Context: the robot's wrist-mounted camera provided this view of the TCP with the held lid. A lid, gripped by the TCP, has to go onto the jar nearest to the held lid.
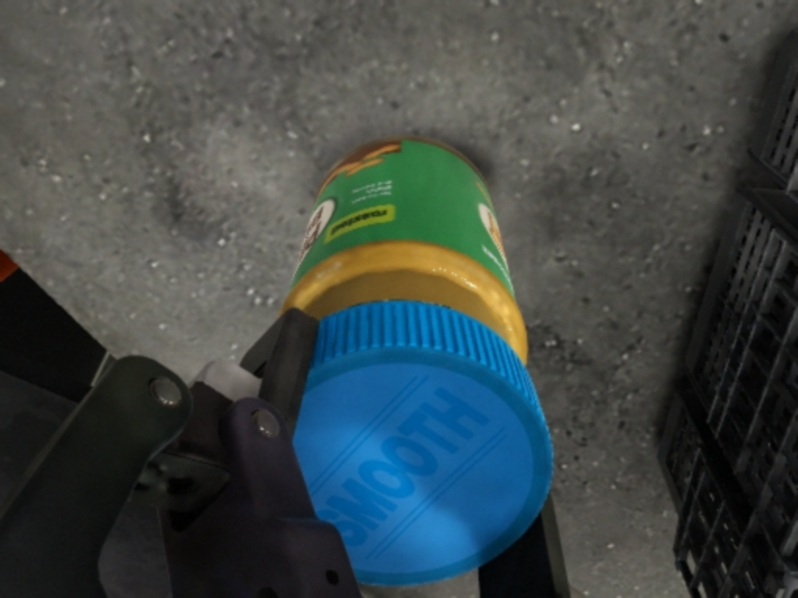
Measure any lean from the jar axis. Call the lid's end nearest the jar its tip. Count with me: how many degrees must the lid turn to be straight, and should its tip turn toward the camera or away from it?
3 degrees, toward the camera.

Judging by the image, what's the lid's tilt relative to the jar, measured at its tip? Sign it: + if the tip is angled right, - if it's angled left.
-2°

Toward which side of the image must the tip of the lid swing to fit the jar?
Right

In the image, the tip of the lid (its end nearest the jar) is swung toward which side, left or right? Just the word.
left
